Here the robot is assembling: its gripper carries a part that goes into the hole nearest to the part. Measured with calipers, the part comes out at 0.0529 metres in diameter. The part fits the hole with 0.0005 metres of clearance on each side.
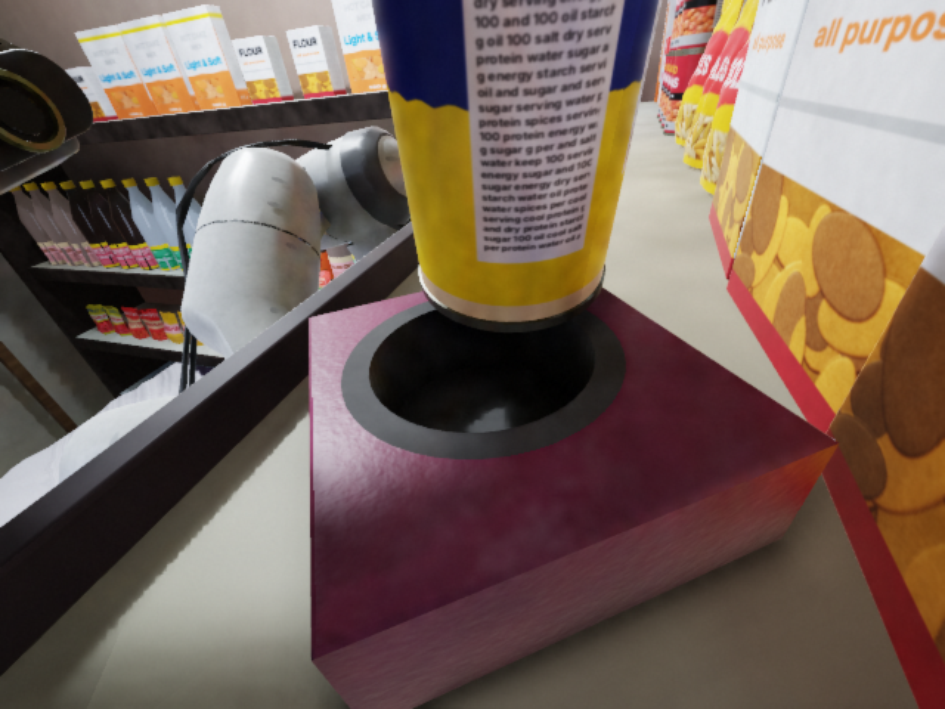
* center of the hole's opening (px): [480, 351]
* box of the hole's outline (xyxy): [369, 300, 594, 432]
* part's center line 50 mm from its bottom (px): [512, 63]
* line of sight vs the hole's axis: 56°
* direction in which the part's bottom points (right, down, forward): [0.06, 0.67, 0.74]
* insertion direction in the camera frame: [0.09, 0.82, 0.57]
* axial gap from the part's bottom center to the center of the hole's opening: 7.7 mm
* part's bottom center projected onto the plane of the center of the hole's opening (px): [511, 292]
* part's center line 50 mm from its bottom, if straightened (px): [500, 58]
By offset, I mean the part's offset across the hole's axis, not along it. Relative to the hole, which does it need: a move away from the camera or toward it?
toward
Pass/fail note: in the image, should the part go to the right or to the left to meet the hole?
To the left
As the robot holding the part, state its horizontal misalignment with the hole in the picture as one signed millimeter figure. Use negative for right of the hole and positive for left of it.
-9.4 mm
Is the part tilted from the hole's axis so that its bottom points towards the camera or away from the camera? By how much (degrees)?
away, 13°
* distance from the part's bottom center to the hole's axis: 31.9 mm
